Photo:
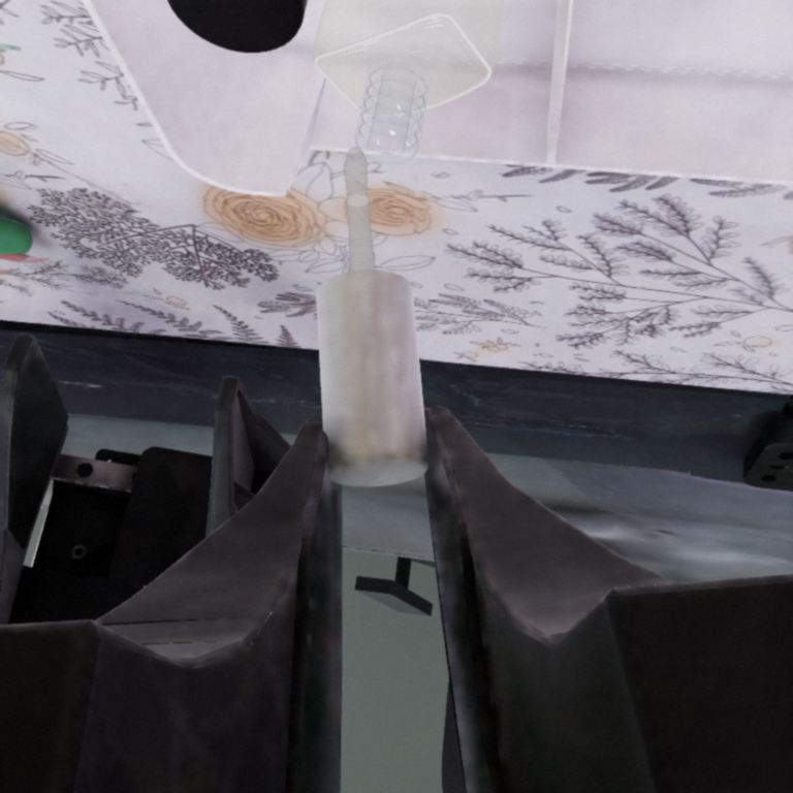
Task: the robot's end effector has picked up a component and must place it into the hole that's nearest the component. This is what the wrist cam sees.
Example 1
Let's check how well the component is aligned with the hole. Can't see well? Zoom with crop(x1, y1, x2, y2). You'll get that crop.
crop(250, 0, 540, 290)
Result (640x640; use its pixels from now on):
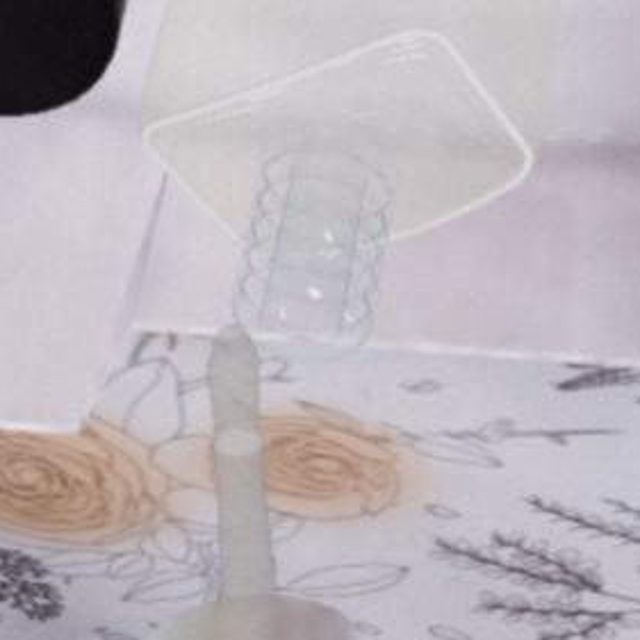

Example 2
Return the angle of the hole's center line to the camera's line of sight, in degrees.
55.6

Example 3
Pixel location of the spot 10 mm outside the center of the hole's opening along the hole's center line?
(278, 432)

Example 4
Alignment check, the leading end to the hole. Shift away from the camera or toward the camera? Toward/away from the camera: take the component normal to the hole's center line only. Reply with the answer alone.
away

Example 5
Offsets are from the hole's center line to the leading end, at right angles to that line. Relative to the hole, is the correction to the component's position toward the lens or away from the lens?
Away from the lens

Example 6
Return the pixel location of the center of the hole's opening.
(299, 325)

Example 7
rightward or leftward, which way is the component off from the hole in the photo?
leftward

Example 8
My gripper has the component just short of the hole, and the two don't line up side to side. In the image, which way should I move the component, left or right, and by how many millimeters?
Right, 5.2 mm

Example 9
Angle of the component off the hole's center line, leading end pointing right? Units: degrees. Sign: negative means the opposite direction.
-13.4

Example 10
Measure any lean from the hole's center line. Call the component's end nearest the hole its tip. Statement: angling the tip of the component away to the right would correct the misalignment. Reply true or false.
true

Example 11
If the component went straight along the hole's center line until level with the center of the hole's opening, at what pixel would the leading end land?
(239, 285)

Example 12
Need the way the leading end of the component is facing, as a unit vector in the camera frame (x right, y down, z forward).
[-0.08, -0.93, 0.35]

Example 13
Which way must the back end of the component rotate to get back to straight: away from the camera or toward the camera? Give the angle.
Away from the camera, 2.9°

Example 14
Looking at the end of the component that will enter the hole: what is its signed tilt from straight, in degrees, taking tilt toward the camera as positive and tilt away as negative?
-2.9°

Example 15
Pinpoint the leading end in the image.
(230, 331)

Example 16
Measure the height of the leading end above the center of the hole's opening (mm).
4.3

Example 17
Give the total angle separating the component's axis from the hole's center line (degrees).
13.7
